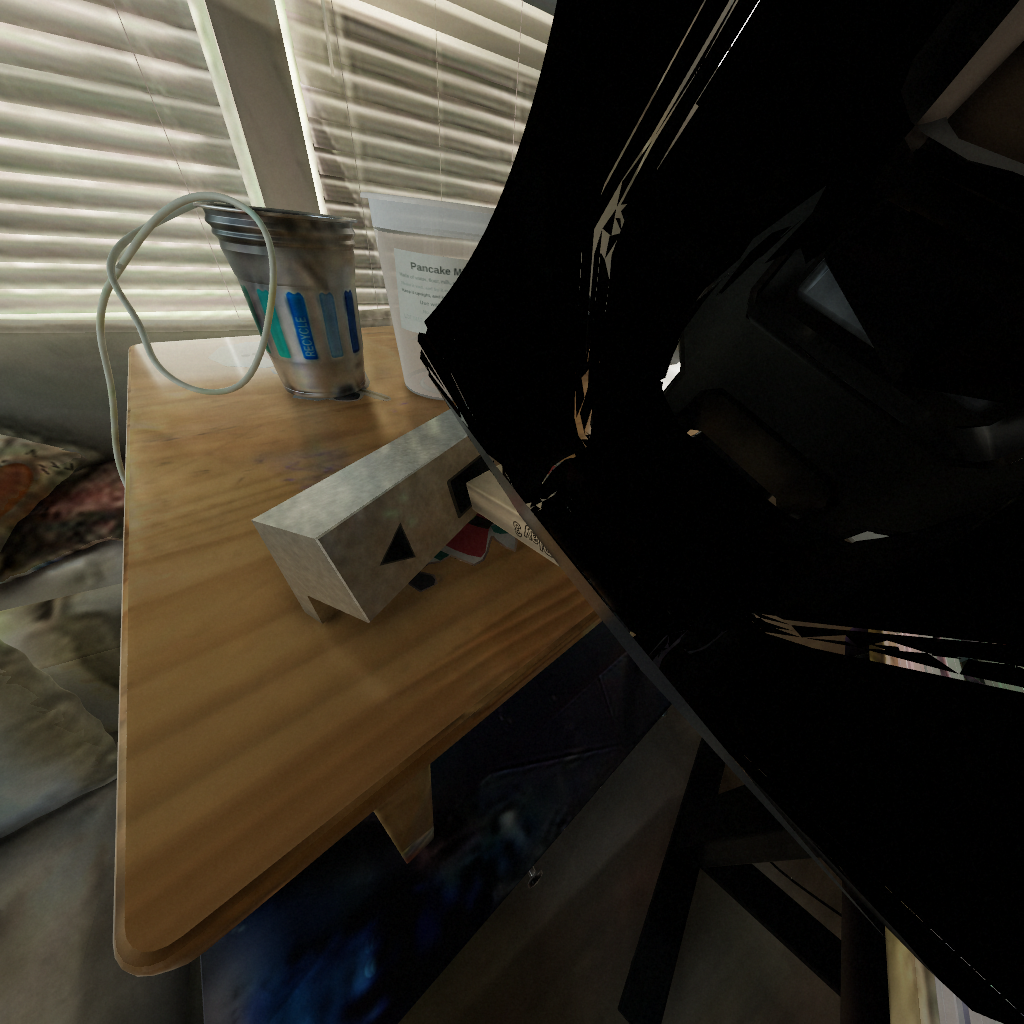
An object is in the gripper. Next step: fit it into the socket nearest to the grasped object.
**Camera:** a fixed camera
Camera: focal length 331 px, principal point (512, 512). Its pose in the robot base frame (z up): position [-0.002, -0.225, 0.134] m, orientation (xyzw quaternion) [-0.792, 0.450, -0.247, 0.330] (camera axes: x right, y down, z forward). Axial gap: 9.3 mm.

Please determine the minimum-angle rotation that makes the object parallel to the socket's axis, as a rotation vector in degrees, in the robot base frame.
[-5, 6, 20]
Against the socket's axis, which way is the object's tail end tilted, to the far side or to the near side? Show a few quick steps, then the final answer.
Leading end at (491, 483)
10 mm back along its center line: (507, 491)
If it were straight, that would be at (512, 485)
The difference has a component of 3.1 px to the near side
At about 1.23 px/mm, that's 3.1 / 1.23 = 2.5 mm
Its tail end leans asin(2.5 / 10) = 14° that way, so its leading end points to the far side
Final answer: Near side
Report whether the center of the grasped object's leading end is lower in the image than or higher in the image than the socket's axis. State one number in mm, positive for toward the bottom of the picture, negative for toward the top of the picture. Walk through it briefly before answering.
Leading end at (491, 483), socket at (473, 482)
Gap along the axis ≈ 9.3 mm
Pushed straight in, it lands at (474, 481)
Its miss has a component of 1.4 px toward the top of the picture
Scale that way ≈ 2.28 px/mm
Offset = 1.4 / 2.28 = 0.6 mm
Final answer: -0.6
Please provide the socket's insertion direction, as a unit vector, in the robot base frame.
[0.00, 0.95, -0.31]
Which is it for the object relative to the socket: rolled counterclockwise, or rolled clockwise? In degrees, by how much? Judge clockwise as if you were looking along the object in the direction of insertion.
Counterclockwise, 2°
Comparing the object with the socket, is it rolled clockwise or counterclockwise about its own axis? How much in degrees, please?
Counterclockwise, 2°
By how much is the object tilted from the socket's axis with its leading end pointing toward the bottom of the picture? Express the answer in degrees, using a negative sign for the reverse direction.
-15
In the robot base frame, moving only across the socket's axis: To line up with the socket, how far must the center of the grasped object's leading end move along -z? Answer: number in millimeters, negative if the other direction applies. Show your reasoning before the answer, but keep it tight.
Move toward the bottom of the picture ≈ 0.6 mm, along [-0.54, -0.26, -0.80]
Move to the far side ≈ -0.6 mm, along [0.84, -0.17, -0.51]
z: 0.6 × -0.8 + -0.6 × -0.51 = -0.2 mm
Final answer: 0.2
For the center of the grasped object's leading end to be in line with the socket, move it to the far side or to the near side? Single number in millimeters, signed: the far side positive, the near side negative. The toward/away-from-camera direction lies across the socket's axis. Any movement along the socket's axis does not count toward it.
-0.6
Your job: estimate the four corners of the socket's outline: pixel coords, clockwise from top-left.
(450, 481), (485, 453), (492, 483), (460, 514)
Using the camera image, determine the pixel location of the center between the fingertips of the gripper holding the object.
(616, 555)
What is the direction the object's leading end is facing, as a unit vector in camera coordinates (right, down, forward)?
[-0.65, -0.39, 0.65]
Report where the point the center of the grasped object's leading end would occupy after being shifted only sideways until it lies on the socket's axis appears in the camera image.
(491, 484)
